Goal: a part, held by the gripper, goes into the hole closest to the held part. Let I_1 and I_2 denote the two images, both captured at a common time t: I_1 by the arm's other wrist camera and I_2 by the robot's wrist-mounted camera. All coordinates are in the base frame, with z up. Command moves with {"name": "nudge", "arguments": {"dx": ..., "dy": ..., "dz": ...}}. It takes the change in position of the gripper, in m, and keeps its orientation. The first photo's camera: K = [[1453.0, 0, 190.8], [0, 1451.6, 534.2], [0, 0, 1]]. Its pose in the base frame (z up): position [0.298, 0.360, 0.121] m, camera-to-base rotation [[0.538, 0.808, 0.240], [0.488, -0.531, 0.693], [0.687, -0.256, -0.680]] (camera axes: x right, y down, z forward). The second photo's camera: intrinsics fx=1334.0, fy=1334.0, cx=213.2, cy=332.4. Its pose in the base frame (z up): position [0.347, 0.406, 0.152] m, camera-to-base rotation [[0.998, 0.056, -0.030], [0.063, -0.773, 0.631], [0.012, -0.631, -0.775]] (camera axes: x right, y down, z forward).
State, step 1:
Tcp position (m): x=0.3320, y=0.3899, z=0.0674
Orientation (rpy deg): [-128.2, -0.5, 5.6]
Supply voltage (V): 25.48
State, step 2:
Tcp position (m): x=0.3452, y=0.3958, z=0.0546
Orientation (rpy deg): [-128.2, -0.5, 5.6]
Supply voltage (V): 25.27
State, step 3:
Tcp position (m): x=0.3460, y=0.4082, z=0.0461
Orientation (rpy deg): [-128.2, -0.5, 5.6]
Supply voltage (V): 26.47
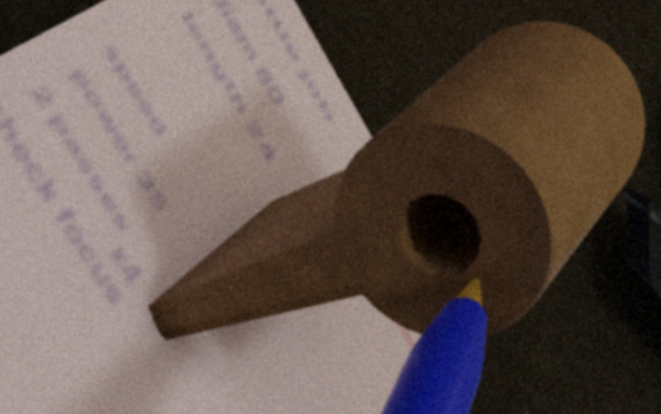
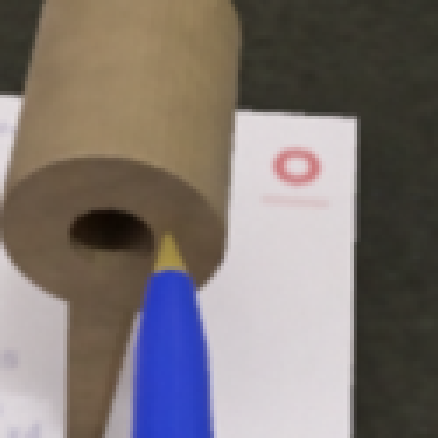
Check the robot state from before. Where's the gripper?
x=0.3460, y=0.4082, z=0.0461
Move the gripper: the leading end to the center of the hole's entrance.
{"name": "nudge", "arguments": {"dx": -0.0073, "dy": 0.0004, "dz": -0.0016}}
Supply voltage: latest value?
26.47 V
